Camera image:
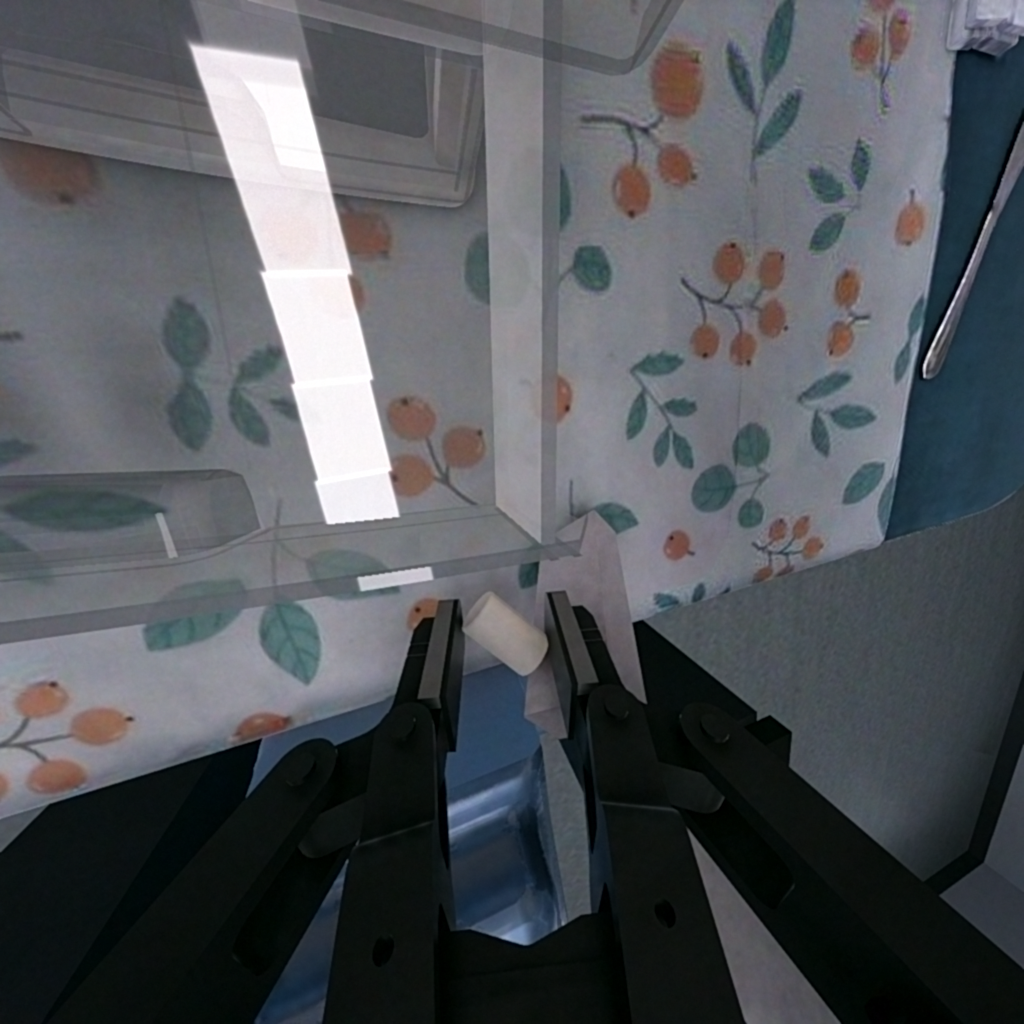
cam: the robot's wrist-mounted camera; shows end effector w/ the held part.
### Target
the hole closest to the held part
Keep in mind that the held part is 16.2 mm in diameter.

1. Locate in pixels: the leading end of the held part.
(534, 655)
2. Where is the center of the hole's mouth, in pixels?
(559, 653)
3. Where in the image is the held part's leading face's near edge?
(542, 661)
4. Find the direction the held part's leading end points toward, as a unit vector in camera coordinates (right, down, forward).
[0.76, 0.64, 0.12]
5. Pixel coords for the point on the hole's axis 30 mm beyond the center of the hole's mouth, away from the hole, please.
(503, 610)
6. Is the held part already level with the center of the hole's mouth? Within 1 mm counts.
No
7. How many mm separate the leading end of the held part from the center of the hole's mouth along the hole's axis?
9.5 mm
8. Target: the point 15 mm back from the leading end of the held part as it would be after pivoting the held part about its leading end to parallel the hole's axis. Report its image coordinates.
(504, 633)
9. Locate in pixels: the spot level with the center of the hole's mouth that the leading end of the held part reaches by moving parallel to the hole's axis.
(551, 667)
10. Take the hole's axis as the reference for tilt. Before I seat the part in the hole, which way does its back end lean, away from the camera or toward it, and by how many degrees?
Away from the camera, by 14 degrees.
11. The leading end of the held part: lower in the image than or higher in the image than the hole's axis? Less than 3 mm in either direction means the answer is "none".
Lower
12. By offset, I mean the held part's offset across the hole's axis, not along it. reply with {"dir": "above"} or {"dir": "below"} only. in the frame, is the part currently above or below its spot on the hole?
{"dir": "below"}
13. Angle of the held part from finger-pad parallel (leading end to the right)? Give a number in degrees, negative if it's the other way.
46
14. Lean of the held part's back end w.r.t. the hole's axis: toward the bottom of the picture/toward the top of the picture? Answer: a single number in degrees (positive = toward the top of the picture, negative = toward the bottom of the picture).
1
